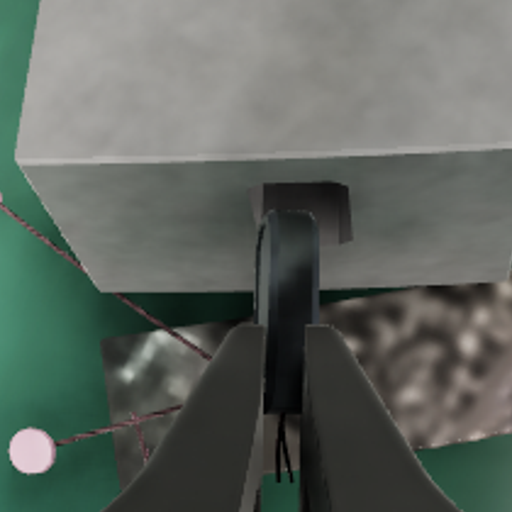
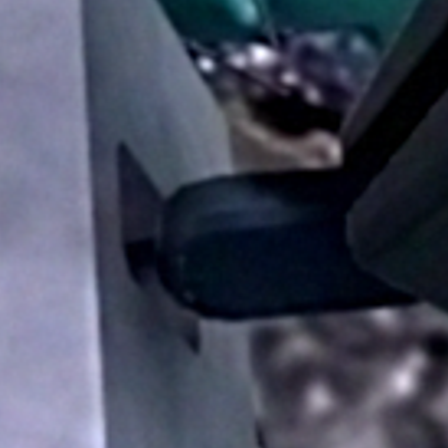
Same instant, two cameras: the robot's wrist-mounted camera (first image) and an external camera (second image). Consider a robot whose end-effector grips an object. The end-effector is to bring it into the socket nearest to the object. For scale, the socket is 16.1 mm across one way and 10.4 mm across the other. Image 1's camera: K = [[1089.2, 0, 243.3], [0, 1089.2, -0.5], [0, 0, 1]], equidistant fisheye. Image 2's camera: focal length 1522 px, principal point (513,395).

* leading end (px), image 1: (287,211)
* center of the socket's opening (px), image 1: (302,216)
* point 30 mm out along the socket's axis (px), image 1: (299,491)
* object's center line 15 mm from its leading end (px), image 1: (284,351)
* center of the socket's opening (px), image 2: (161,252)
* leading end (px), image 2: (157,255)
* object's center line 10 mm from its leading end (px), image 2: (304,244)
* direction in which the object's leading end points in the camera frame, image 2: [-0.99, 0.09, -0.11]
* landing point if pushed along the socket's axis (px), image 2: (151,257)
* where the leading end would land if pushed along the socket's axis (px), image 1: (287,207)
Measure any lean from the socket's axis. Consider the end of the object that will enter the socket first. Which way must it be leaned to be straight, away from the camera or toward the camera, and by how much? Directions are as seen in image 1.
Away from the camera, 11°
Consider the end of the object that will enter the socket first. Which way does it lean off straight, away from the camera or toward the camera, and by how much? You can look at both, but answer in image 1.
Toward the camera, 11°
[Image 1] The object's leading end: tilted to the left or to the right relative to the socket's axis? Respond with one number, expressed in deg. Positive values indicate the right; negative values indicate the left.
0
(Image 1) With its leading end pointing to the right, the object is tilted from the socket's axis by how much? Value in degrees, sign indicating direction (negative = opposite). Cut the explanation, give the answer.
0
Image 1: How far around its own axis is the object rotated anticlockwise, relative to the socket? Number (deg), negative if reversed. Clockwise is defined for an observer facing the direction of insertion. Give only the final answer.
-16
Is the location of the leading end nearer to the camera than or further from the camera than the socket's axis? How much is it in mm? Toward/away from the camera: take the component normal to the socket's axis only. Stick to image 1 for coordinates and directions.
2.0 mm nearer
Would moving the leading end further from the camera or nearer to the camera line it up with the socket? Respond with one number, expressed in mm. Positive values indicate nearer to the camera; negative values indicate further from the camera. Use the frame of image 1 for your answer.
-2.0
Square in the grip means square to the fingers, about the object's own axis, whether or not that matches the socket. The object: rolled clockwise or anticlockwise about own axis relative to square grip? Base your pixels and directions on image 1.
clockwise
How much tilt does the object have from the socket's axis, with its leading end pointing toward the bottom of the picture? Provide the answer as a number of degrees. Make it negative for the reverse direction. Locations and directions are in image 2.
-7
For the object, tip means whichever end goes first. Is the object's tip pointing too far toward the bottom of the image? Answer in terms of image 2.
No
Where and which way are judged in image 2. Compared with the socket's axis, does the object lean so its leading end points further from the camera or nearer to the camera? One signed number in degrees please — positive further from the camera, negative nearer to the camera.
-9
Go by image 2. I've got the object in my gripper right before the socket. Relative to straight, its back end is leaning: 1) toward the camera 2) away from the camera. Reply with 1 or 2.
2
